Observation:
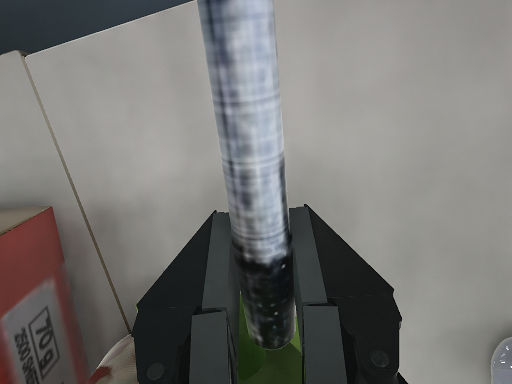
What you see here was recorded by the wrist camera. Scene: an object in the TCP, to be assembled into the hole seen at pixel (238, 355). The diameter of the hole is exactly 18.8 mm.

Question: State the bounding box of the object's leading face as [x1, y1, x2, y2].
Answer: [251, 319, 293, 352]
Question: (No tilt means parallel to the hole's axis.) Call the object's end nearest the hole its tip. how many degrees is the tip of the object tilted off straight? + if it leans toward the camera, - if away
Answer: +1.6°
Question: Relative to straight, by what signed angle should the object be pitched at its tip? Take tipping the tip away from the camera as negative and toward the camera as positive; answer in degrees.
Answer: -1.6°
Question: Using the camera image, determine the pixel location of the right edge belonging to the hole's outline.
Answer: x=265, y=351
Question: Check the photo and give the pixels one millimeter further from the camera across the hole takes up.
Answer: 2.4
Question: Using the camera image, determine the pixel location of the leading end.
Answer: x=272, y=335
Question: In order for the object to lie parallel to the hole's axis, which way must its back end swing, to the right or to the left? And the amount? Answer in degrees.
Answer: 0.6° left
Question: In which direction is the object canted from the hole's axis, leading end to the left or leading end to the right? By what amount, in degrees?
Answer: 0.6° left
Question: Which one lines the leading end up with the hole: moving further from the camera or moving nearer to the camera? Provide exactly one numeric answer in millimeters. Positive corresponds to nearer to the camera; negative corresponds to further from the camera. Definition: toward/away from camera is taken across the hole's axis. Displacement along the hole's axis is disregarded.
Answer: 4.0
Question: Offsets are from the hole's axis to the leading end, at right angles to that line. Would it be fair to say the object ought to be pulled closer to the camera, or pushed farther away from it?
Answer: pulled
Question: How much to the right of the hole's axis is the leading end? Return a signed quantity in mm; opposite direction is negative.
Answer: 13.0
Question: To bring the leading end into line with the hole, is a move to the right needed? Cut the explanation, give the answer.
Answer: no
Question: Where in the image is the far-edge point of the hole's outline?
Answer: x=236, y=334
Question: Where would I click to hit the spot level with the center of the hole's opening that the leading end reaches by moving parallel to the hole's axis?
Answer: x=273, y=340
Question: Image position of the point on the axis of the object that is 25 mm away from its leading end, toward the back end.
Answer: x=266, y=280
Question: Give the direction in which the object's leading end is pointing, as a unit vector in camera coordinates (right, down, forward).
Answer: [0.10, 0.89, 0.44]
